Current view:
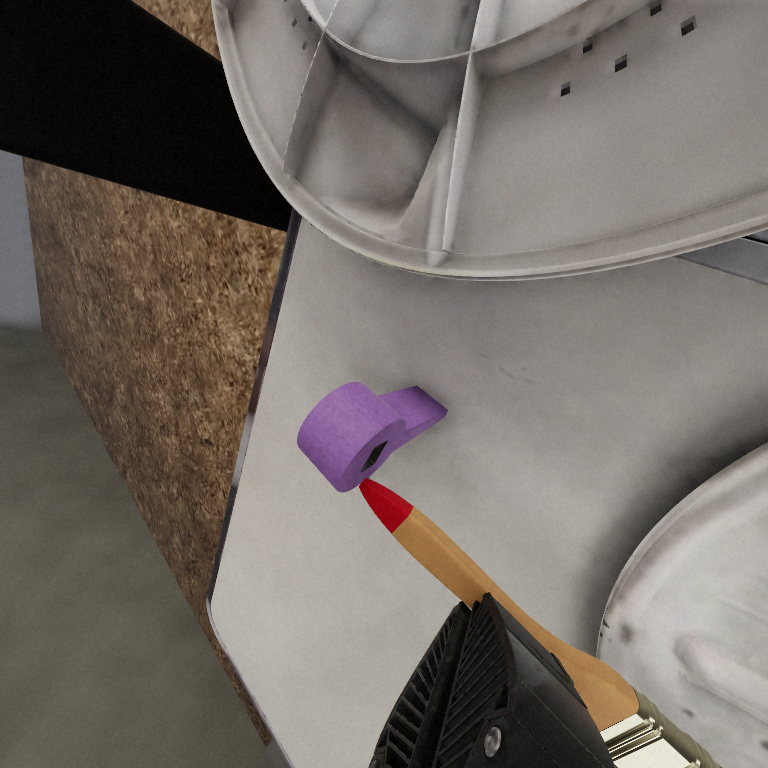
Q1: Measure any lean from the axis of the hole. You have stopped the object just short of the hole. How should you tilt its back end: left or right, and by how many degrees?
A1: Left, 3°
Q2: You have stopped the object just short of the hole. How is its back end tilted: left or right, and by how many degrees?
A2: Right, 3°
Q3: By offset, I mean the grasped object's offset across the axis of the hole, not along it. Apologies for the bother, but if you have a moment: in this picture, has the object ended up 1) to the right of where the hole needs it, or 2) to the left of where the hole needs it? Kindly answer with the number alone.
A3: 2
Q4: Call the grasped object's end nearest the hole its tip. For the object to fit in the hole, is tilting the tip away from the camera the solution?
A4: Yes
